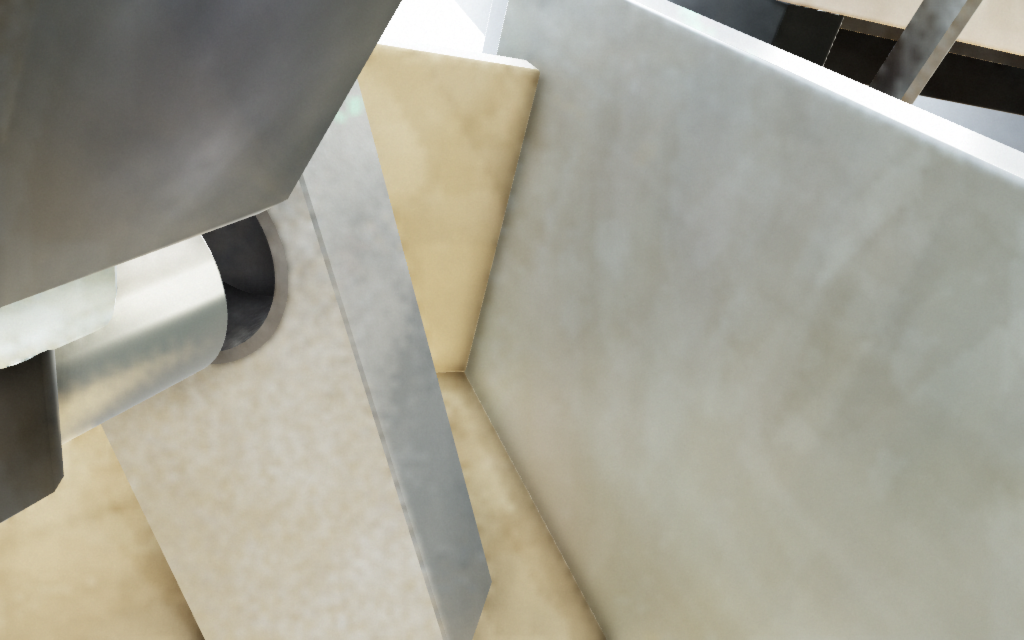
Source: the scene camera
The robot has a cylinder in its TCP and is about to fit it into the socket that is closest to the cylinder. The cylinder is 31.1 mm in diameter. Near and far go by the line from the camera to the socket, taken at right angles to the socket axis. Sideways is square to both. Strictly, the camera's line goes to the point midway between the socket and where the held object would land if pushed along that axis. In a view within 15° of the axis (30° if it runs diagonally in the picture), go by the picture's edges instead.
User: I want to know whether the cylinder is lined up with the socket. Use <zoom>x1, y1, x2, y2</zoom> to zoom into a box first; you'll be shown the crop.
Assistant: <zoom>60, 110, 440, 490</zoom>
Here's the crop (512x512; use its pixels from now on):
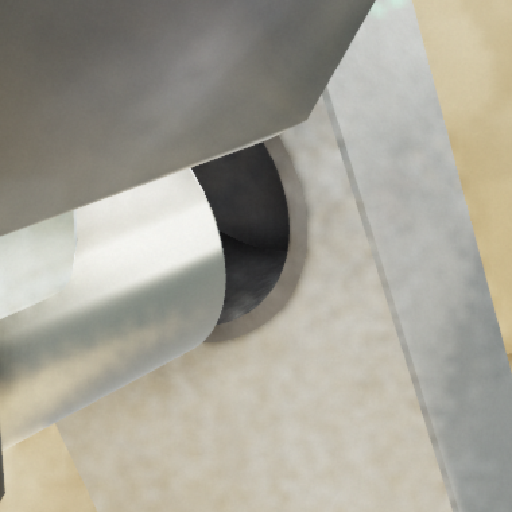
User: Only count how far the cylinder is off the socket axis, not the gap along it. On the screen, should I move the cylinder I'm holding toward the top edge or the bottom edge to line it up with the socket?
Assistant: top
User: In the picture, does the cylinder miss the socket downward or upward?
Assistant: It misses downward in the picture.
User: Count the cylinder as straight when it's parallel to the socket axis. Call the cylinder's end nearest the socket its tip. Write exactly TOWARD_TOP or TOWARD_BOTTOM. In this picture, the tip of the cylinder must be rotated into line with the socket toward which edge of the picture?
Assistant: TOWARD_TOP
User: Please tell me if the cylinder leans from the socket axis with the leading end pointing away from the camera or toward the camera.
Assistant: Toward
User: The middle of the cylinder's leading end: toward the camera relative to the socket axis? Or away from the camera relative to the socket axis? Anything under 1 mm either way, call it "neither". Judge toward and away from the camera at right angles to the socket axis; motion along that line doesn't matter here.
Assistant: Away
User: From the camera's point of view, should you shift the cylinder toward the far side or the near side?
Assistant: The near side
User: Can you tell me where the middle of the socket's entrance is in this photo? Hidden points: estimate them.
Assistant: x=152, y=195
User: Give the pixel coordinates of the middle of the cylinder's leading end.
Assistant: x=122, y=227
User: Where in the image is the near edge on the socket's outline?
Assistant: x=256, y=132
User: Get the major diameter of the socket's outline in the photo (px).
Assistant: 314 px
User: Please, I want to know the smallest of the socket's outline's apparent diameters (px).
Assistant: 228 px
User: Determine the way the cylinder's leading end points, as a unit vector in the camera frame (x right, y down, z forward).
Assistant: [0.45, -0.37, 0.81]
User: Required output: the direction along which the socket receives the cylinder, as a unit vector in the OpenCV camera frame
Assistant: [0.23, -0.44, 0.87]
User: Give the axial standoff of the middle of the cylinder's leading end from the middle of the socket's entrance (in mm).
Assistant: 5 mm
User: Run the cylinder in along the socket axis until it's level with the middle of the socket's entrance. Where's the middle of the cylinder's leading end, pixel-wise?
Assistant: x=150, y=210
